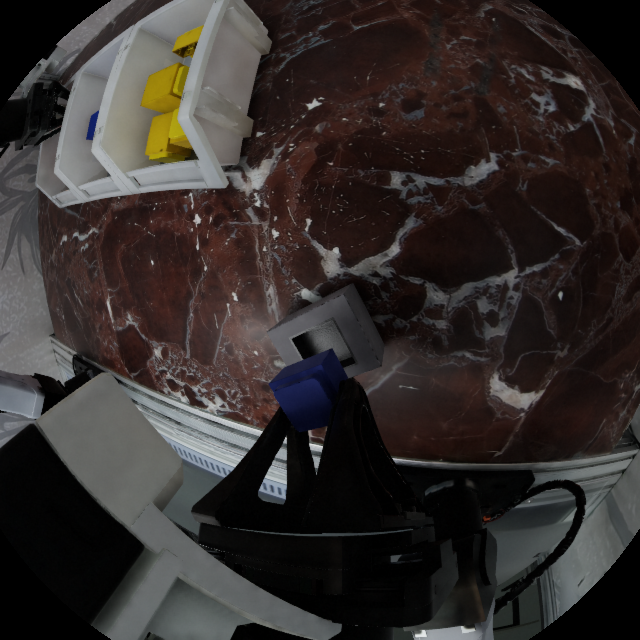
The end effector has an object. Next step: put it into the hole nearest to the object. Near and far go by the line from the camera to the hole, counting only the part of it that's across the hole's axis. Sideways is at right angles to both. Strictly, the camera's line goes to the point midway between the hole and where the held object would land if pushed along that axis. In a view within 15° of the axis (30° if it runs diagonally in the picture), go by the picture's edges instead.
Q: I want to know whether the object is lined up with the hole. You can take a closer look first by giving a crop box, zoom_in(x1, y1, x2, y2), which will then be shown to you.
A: zoom_in(260, 240, 440, 420)
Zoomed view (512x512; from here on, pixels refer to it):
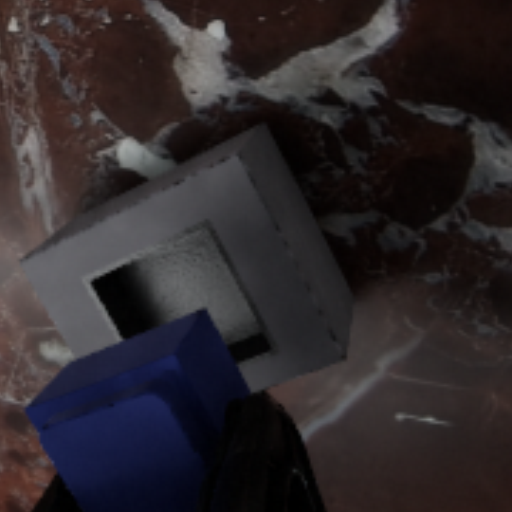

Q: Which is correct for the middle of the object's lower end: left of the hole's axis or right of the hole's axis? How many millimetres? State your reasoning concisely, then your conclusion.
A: Leading end at (172, 406), hole at (179, 315)
Gap along the axis ≈ 37.0 mm
Pushed straight in, it lands at (216, 325)
Its miss has a component of 36.9 px right
Scale that way ≈ 4.24 px/mm
Offset = 36.9 / 4.24 = 8.7 mm
So: right, 8.7 mm

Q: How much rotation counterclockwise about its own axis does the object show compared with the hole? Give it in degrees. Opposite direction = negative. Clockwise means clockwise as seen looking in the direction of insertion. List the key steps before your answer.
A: Across its leading end, its midline runs from (132, 336) to (210, 472)
Matched to the hole, that would run from (133, 336) to (210, 472)
So it's rolled about 0°
So: 0

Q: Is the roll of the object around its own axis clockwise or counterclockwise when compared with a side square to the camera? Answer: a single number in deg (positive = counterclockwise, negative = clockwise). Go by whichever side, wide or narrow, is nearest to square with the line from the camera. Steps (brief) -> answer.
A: Across its leading end, its midline runs from (132, 336) to (210, 472)
Square to the camera, that would run from (101, 364) to (244, 448)
So it's rolled about 35° clockwise
So: -35
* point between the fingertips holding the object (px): (179, 446)
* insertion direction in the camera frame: [0.28, -0.31, 0.91]
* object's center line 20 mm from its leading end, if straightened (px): (140, 466)
